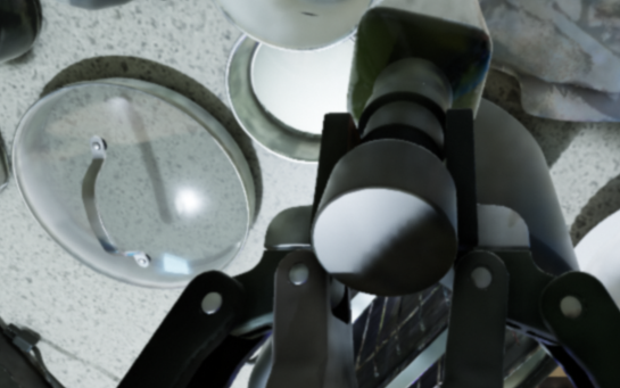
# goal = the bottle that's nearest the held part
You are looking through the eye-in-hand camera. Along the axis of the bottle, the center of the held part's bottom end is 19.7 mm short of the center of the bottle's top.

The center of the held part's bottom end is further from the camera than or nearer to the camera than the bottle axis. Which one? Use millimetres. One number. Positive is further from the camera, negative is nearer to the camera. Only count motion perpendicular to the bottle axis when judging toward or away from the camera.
-3.5

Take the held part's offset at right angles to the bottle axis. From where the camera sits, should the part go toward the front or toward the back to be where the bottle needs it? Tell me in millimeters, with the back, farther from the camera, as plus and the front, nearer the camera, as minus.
+3.5 mm

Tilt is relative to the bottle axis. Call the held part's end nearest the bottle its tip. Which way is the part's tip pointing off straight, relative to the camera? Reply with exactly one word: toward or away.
toward
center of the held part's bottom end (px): (392, 190)
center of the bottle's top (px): (398, 164)
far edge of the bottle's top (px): (390, 200)
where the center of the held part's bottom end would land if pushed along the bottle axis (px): (400, 153)
